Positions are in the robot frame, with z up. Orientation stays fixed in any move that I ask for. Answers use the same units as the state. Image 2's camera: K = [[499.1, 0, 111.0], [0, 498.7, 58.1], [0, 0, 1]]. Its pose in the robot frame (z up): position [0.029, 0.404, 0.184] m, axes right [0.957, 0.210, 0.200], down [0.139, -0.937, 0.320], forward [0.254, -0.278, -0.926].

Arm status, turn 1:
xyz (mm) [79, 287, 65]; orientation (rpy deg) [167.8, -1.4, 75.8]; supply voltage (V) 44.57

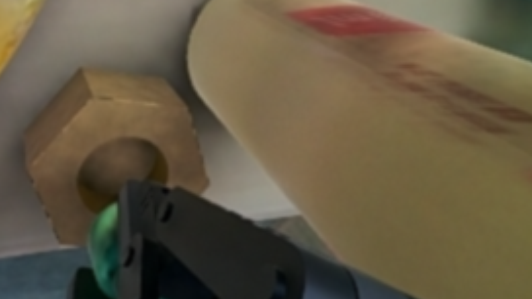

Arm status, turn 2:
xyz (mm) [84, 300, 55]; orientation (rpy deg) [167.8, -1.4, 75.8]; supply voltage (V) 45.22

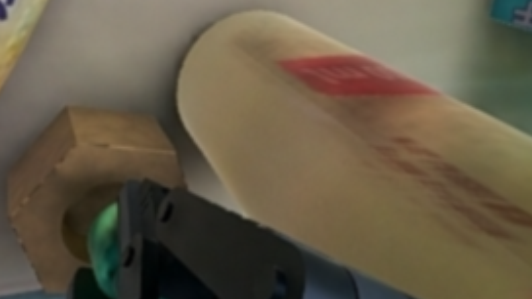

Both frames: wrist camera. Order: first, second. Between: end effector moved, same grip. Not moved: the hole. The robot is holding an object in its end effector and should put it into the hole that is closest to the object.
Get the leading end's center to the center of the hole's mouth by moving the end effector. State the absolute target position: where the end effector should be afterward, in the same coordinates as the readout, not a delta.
[79, 295, 44]
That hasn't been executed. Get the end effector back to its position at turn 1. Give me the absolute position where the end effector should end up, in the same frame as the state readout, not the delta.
[79, 287, 65]
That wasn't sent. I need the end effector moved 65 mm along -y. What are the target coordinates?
[84, 235, 55]
